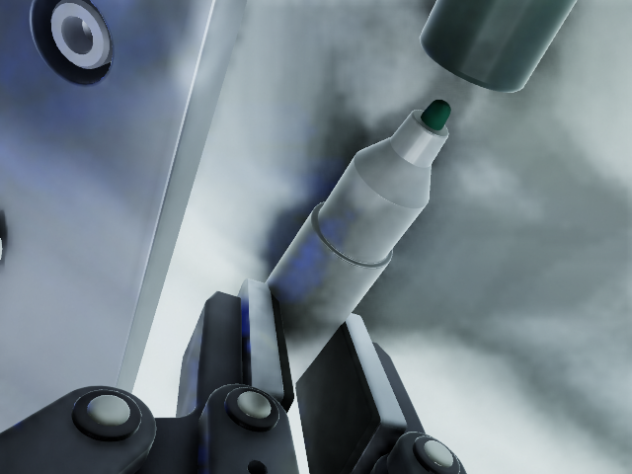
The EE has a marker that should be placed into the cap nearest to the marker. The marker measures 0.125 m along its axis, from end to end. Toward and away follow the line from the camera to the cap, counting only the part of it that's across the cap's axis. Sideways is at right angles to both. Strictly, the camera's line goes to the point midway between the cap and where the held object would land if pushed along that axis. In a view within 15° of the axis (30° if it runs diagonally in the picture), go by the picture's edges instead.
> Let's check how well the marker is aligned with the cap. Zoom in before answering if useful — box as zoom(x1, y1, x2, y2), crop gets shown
zoom(310, 0, 580, 270)
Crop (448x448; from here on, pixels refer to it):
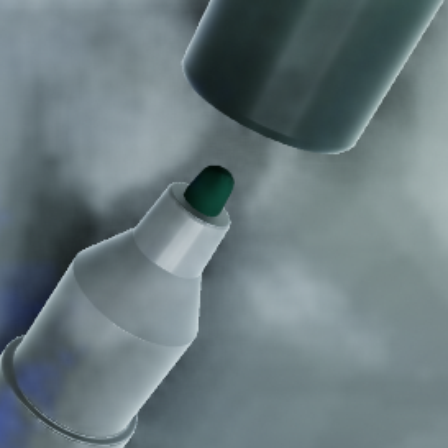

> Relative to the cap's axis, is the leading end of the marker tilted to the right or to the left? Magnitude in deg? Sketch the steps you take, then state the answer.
Leading end at [224, 170]
30 mm back along its center line: [71, 386]
If it were straight, that would be at [100, 400]
The difference has a component of 32.5 px to the left
At about 8.92 px/mm, that's 32.5 / 8.92 = 3.6 mm
Its rear end leans asin(3.6 / 30) = 7° that way, so its leading end points to the right
So: right, 7°

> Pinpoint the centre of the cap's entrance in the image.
[266, 104]

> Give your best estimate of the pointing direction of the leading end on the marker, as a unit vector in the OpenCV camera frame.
[0.44, -0.67, -0.60]

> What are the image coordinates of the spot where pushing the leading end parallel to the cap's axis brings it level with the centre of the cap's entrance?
[261, 102]

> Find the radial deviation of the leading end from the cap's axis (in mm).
0.5 mm
